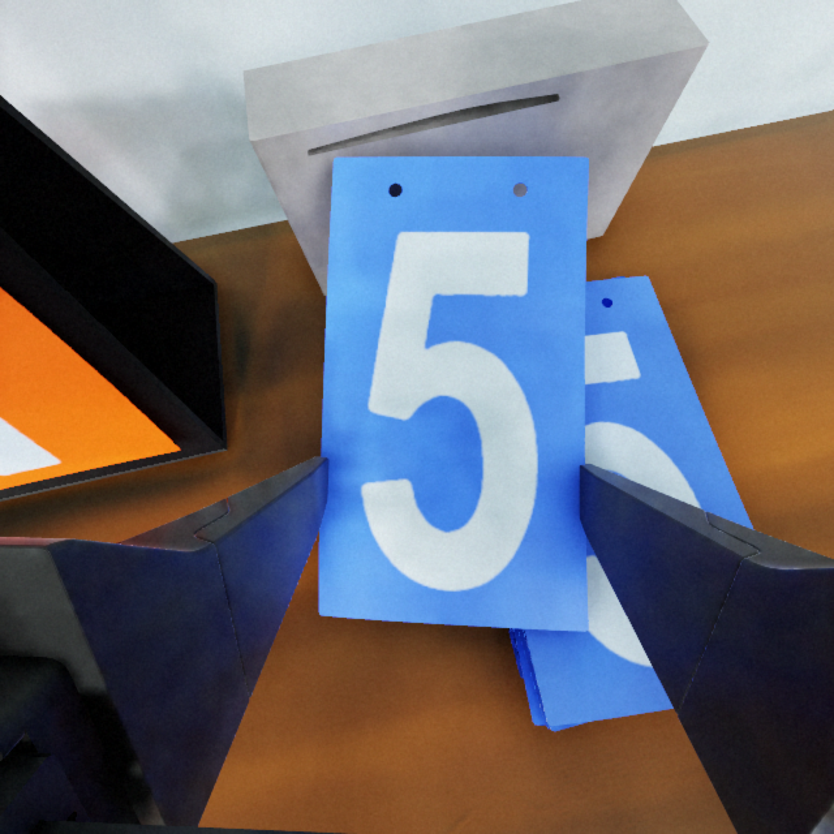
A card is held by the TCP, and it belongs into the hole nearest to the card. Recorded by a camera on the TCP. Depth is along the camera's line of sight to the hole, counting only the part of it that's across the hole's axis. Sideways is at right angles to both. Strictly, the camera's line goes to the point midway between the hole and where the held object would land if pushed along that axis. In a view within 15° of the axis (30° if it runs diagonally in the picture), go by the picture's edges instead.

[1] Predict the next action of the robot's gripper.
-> Tilt the card's tail end 18° to the right and 10° toward the viewer, pivoting on its leading end. Move the card 3.6 mm to the left and 3.4 mm toward the viewer. Then guide it straight in.
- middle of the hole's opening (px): [433, 122]
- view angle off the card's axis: 51°
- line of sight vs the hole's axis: 35°
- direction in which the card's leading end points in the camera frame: [0.02, -1.00, 0.05]
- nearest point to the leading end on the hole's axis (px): [443, 150]
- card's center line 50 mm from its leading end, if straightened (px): [504, 287]
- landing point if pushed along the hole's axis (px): [447, 126]
